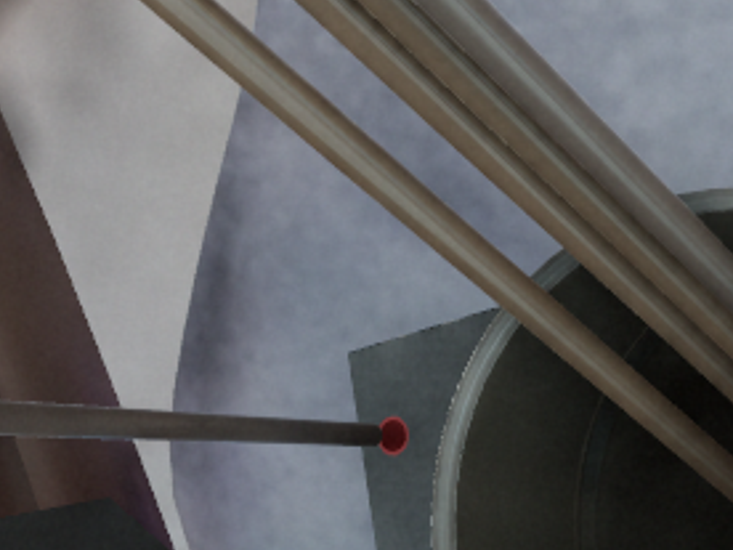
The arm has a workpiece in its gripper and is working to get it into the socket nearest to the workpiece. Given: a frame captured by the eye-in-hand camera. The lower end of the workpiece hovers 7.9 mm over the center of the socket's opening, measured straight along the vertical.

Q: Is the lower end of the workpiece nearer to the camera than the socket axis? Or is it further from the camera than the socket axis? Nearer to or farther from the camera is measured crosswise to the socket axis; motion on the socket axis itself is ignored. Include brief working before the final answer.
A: Leading end at [376, 435], socket at [392, 435]
Gap along the axis ≈ 7.9 mm
Pushed straight in, it lands at [405, 436]
Its miss has a component of 12.4 px nearer to the camera
Scale that way ≈ 4.67 px/mm
Offset = 12.4 / 4.67 = 2.7 mm
Answer: Nearer
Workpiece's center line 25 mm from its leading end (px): [276, 430]
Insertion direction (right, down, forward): [0.72, 0.08, 0.69]
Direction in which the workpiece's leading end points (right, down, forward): [0.72, 0.07, 0.70]
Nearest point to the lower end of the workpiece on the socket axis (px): [363, 434]
